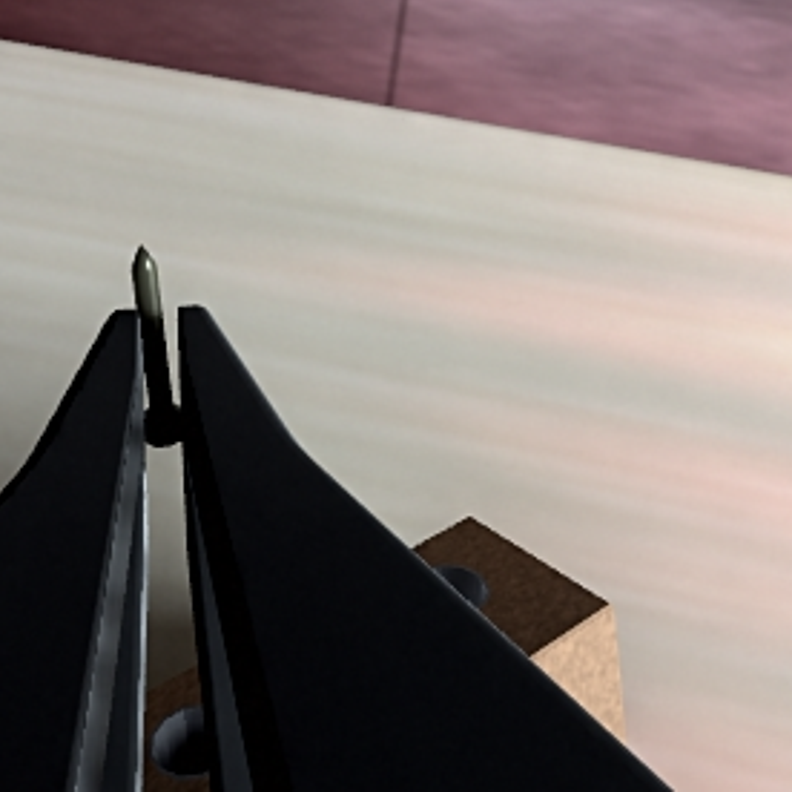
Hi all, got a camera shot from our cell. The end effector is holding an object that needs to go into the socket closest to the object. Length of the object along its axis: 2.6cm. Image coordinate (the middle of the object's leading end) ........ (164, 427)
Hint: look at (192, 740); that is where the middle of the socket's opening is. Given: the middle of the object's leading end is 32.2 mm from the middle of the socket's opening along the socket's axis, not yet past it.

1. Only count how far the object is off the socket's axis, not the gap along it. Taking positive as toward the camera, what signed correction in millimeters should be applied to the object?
+8 mm

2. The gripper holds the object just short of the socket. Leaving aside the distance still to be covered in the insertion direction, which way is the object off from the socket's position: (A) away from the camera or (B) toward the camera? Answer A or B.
A

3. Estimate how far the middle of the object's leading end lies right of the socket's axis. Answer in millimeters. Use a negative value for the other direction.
2

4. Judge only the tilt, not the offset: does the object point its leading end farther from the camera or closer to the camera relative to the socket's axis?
farther

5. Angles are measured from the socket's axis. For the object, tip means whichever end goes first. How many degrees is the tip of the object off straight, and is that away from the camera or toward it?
18°, away from the camera

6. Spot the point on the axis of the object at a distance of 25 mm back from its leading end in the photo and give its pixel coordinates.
(141, 248)

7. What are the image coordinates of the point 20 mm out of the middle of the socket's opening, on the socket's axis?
(167, 573)

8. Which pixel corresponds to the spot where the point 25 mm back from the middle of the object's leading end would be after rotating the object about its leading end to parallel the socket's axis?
(133, 218)

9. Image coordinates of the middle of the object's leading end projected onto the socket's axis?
(151, 467)

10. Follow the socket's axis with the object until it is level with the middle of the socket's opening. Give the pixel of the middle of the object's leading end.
(201, 681)
